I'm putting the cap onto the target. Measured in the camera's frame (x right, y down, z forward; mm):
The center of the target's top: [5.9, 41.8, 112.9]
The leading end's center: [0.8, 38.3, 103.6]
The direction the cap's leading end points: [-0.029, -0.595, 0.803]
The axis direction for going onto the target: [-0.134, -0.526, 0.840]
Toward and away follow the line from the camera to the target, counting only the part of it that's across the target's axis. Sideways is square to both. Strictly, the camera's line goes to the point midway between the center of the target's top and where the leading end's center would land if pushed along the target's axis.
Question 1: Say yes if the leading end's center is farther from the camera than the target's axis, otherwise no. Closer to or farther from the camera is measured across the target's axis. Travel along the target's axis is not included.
No
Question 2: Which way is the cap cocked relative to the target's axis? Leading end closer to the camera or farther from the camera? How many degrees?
4° closer
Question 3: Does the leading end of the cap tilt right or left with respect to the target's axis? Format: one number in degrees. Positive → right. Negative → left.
7
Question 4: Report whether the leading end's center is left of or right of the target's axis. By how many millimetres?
4.8 mm left
